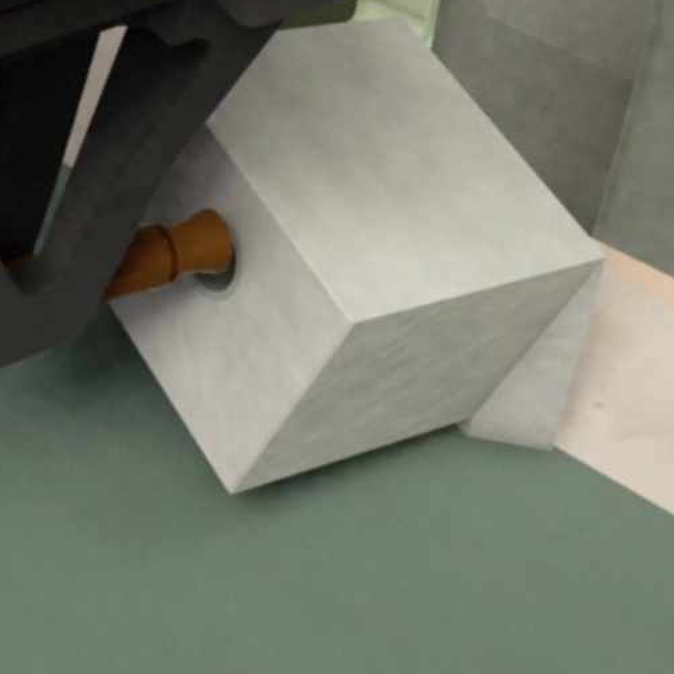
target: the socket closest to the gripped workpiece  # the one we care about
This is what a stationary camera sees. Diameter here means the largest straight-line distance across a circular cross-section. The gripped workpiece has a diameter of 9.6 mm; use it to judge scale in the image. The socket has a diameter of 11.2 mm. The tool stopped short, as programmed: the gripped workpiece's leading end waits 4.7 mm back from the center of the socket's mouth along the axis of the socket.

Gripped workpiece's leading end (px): (217, 239)
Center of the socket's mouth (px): (211, 255)
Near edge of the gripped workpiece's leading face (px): (232, 235)
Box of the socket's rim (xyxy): [187, 218, 236, 292]
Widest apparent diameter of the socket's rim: 75 px
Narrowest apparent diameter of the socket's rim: 47 px
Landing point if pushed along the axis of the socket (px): (241, 233)
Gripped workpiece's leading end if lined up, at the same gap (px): (187, 260)

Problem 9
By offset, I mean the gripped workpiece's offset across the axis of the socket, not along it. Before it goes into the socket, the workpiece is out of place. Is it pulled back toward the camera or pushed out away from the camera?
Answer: Pulled back

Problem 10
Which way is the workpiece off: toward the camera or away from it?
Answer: Toward the camera, 8 mm.

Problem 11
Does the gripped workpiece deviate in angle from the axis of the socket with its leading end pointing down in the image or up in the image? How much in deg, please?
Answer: 3 degrees up

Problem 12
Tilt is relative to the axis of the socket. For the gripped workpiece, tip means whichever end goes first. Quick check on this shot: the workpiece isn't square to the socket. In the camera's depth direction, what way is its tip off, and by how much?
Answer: Toward the camera, 12°
